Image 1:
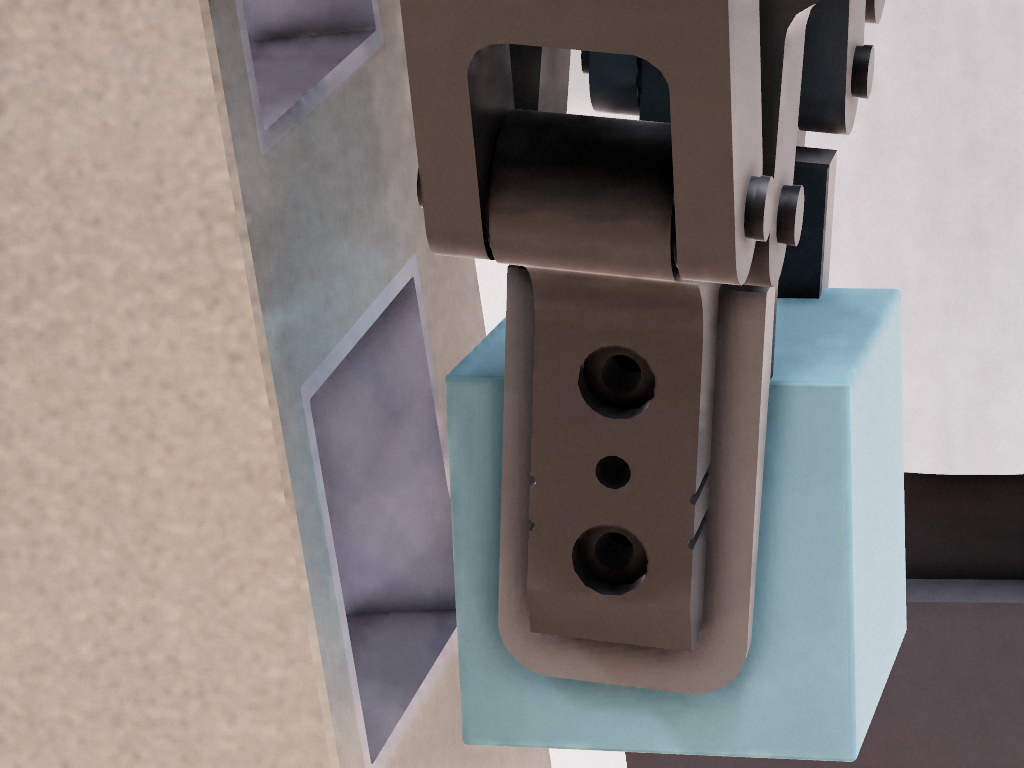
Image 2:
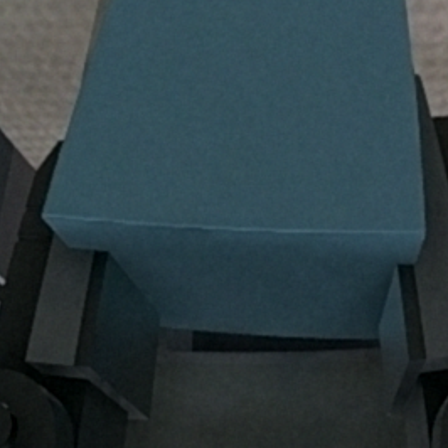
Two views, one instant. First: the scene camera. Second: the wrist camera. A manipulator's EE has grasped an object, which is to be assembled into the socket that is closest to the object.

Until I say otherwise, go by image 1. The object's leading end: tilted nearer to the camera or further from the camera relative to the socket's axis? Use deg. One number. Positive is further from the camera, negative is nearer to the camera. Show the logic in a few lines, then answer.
If it were straight, the object would be seen about 75° from end-on
It's seen about 76° from end-on
Its back end leans 76 - 75 = 1° further from the camera, so its leading end points nearer to the camera
Answer: -1

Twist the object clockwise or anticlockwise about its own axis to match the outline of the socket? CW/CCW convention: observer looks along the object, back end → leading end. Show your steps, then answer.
Across its leading end, its midline runs from x=491, y=326 to x=506, y=679
Matched to the socket, that would run from x=487, y=330 to x=510, y=674
So it's rolled about 4° clockwise
Answer: Anticlockwise

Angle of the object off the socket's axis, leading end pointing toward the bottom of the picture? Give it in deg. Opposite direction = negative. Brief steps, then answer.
Leading end at x=499, y=505
30 mm back along its center line: x=820, y=514
If it were straight, that would be at x=818, y=488
The difference has a component of 26.3 px toward the bottom of the picture
At about 11.05 px/mm, that's 26.3 / 11.05 = 2.4 mm
Its back end leans asin(2.4 / 30) = 5° that way, so its leading end points toward the top of the picture
Answer: -5

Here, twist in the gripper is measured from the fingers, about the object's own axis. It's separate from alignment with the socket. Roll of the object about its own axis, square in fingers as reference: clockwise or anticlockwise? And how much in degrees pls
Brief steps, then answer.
Across its leading end, its midline runs from x=491, y=326 to x=506, y=679
Square in the fingers, that would run from x=487, y=331 to x=510, y=673
So it's rolled about 5° clockwise
Answer: Clockwise, 5 deg

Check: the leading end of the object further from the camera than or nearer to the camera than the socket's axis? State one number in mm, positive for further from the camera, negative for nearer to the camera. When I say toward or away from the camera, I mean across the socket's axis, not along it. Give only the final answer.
0.2

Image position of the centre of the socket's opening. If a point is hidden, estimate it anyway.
x=393, y=511

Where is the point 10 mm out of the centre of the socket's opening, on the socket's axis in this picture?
x=496, y=505

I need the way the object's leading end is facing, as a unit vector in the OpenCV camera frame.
[-0.97, -0.02, 0.23]

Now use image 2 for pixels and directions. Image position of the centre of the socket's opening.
x=277, y=248

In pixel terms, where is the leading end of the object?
x=271, y=226

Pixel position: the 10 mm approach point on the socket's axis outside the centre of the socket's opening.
x=272, y=227

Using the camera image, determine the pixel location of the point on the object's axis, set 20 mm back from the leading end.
x=257, y=157

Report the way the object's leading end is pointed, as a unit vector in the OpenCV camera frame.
[0.13, 0.64, 0.76]

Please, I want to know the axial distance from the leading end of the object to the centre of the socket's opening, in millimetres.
10.2 mm

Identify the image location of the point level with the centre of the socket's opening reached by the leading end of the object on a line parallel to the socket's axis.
x=276, y=248

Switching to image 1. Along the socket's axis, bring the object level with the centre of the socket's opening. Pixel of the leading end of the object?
x=394, y=511

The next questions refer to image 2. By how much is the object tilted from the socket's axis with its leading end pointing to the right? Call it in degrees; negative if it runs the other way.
-1
